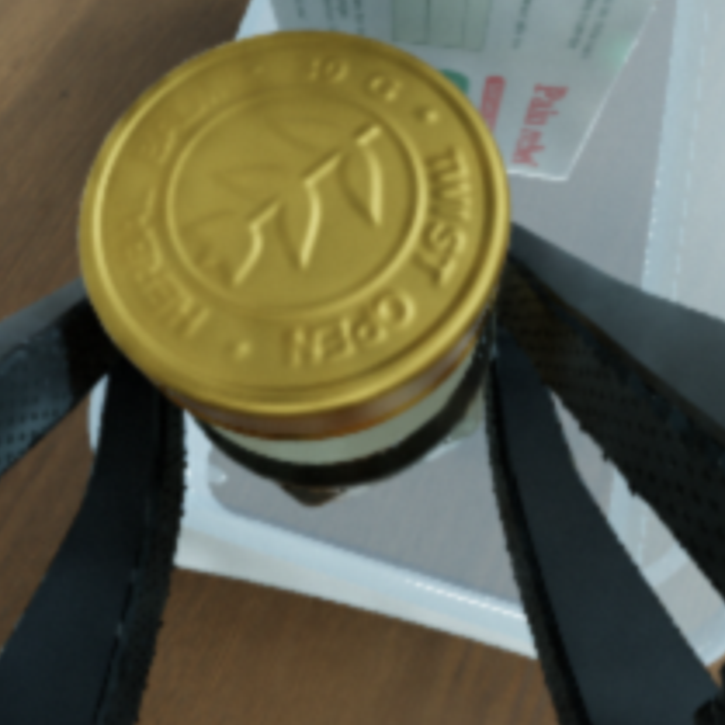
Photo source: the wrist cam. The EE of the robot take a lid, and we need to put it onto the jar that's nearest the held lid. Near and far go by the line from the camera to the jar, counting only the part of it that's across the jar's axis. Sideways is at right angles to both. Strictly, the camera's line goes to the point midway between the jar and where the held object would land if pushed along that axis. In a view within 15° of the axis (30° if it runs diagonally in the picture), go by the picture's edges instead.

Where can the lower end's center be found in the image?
(303, 240)
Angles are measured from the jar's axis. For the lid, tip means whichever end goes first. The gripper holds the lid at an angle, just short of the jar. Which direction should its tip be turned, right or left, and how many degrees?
Right, 3.2 degrees
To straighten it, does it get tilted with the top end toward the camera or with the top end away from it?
Top toward
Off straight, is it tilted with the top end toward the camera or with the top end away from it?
Top away
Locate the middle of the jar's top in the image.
(317, 290)
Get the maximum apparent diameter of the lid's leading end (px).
394
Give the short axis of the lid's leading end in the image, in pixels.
355
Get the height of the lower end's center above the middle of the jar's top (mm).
5.0
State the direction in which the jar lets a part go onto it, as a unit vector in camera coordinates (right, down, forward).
[0.09, 0.37, 0.92]
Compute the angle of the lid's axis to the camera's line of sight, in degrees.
25.8
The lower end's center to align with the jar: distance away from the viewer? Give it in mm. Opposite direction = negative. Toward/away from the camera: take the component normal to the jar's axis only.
-4.0
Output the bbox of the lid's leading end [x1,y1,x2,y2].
[110, 83, 501, 442]
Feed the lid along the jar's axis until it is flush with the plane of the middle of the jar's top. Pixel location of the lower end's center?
(309, 256)
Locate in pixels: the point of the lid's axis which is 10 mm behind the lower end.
(290, 193)
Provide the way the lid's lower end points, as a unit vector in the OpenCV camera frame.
[0.06, 0.44, 0.90]
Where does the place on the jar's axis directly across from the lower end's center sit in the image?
(311, 276)
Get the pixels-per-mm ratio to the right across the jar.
9.3
